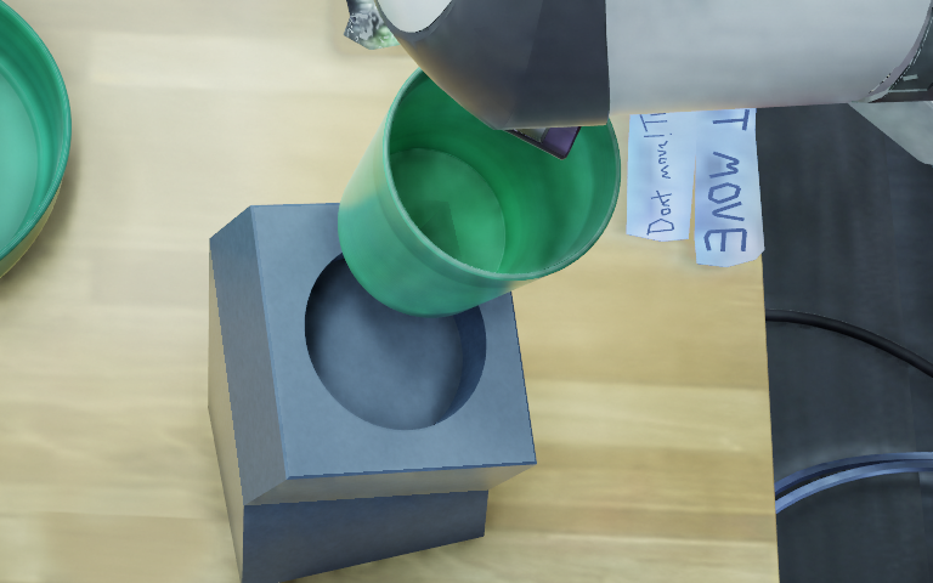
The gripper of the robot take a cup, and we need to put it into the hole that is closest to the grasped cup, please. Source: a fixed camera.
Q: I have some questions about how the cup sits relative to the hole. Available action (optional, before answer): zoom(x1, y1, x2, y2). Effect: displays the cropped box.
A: zoom(100, 0, 680, 580)
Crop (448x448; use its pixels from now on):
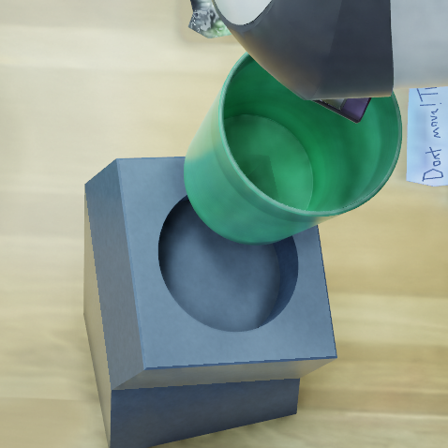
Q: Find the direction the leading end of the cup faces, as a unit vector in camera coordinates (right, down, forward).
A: [-0.29, 0.24, 0.93]
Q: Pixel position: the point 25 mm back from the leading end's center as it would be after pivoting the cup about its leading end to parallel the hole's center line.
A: (273, 161)
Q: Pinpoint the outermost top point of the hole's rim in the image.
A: (229, 185)
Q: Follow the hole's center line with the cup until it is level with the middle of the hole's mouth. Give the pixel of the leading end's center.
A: (243, 182)
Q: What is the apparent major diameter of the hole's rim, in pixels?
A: 152
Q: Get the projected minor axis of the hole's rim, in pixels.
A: 135
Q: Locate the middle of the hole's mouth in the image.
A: (228, 258)
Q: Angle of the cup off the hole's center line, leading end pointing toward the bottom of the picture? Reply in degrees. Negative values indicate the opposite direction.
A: -2
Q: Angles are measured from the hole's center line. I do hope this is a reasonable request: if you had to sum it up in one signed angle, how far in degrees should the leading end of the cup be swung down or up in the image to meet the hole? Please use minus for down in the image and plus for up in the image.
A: -2°
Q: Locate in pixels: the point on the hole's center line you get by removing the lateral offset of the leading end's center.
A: (234, 254)
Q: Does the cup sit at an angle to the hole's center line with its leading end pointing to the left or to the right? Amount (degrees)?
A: 6° right
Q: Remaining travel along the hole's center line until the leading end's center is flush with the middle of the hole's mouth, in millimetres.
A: 6.4 mm
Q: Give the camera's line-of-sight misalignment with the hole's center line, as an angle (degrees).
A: 27
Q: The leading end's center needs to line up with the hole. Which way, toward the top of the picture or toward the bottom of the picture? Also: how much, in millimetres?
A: 32.9 mm down
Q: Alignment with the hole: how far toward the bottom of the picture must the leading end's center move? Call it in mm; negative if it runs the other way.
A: +32.9
